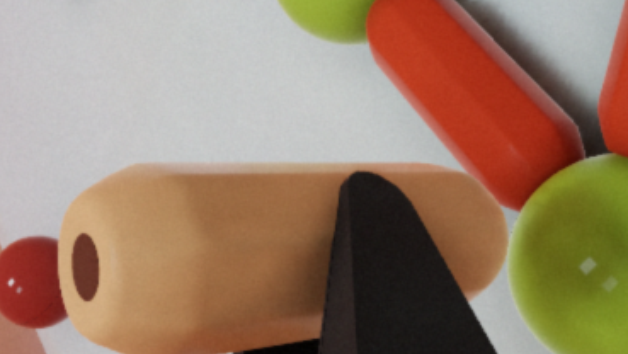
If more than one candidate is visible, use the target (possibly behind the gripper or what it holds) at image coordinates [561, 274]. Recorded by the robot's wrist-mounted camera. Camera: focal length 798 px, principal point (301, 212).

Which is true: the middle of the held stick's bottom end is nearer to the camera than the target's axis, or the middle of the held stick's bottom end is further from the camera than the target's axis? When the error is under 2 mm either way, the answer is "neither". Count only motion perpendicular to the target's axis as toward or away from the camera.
neither
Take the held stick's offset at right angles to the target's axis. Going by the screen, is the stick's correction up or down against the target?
The correction is down on the screen.
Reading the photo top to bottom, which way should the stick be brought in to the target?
Toward the bottom
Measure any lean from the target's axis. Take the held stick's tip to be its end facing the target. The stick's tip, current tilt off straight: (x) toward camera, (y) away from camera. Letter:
x
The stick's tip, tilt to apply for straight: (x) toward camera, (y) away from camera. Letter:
y
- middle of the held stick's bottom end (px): (469, 235)
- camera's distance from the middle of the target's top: 11.8 cm
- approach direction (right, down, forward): [0.76, -0.03, 0.65]
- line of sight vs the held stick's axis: 41 deg
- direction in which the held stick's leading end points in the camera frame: [0.79, -0.04, 0.61]
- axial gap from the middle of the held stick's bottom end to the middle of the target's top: 18.5 mm
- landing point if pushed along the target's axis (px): (551, 229)
